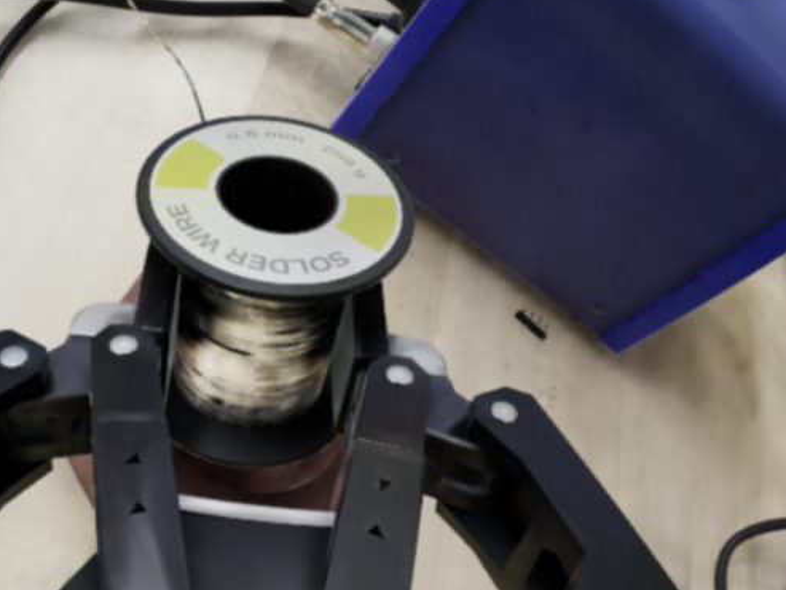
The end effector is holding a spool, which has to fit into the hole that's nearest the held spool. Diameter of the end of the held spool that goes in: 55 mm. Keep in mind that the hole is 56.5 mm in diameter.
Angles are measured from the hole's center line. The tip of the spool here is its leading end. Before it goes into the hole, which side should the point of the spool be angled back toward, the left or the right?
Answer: It should be angled back toward the left.
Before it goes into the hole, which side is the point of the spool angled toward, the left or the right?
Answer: It's angled toward the right.
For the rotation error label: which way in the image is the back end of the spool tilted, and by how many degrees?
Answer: Left, 14°
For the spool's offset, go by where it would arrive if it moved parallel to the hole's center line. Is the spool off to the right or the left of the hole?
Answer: It's off to the left.
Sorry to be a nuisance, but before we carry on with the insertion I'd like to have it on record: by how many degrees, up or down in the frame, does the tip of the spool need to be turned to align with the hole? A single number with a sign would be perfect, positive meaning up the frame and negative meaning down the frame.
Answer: +17°
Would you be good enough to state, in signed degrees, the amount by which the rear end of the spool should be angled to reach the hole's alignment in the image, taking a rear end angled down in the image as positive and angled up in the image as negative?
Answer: +17°
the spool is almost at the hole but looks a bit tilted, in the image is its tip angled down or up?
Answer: its tip is angled down.
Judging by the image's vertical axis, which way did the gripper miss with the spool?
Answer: Down
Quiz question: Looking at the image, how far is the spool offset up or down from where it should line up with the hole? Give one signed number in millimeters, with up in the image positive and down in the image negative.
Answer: -2 mm
